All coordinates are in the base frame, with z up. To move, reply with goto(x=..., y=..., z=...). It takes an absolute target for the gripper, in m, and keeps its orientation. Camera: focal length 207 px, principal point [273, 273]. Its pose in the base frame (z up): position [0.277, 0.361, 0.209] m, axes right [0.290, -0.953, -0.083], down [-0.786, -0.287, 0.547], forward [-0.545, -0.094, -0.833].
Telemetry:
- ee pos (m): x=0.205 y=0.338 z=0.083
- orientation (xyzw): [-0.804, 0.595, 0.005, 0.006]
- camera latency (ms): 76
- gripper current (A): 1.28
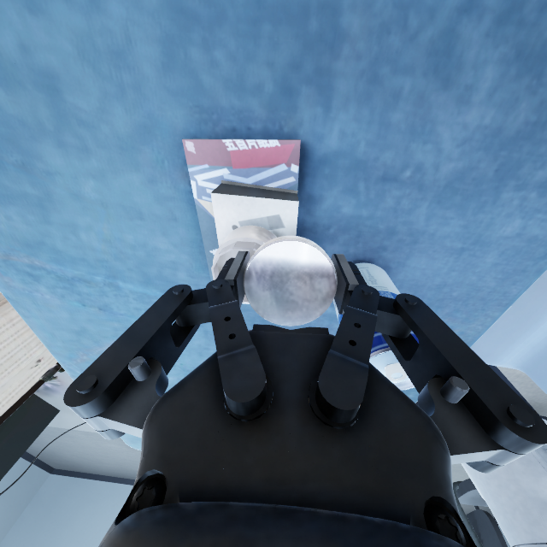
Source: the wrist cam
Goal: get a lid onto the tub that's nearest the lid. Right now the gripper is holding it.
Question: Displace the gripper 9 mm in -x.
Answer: goto(x=0.196, y=0.338, z=0.083)
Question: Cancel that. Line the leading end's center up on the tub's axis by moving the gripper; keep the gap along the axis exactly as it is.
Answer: goto(x=0.188, y=0.367, z=0.083)
